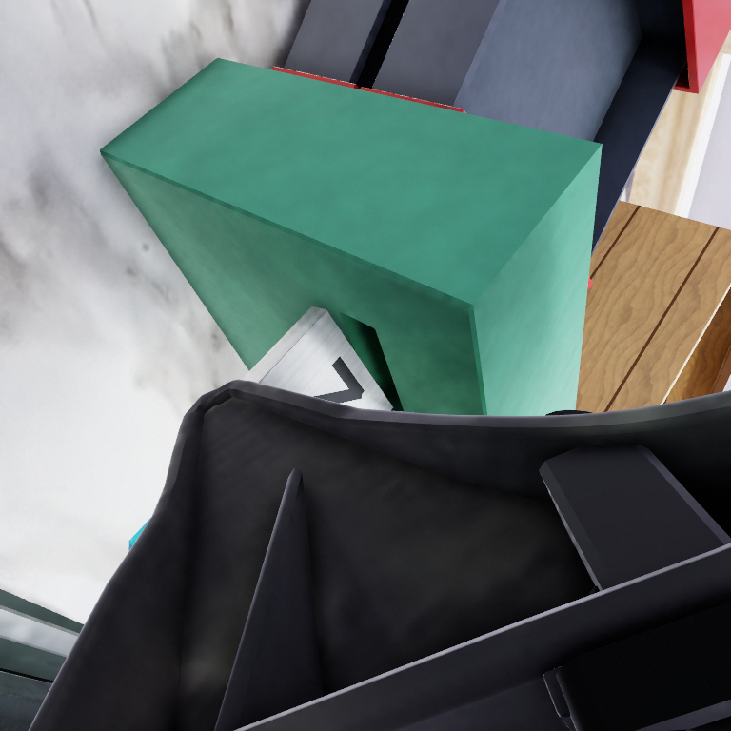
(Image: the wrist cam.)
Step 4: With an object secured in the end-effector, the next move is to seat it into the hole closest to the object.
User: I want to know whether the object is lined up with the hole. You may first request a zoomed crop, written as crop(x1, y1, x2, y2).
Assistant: crop(200, 190, 460, 450)
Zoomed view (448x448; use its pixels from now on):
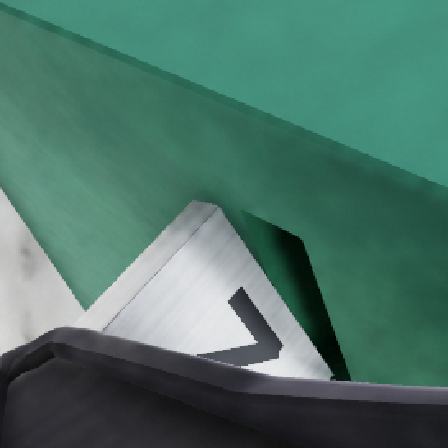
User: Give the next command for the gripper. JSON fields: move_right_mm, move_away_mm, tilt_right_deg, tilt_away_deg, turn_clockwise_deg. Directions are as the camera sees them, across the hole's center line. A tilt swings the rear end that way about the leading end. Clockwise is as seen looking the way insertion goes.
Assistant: {"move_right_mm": 5.4, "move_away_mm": -2.0, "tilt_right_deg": 1, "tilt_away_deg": 0, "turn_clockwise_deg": 19}
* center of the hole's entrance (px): (303, 310)
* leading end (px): (267, 291)
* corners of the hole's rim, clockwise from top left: (239, 208), (301, 238), (356, 395), (304, 366)
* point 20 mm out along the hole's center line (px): (211, 420)
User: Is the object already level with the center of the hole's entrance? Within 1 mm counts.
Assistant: yes
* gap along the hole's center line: 1 mm
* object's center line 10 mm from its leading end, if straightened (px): (222, 343)
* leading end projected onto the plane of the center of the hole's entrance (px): (270, 288)
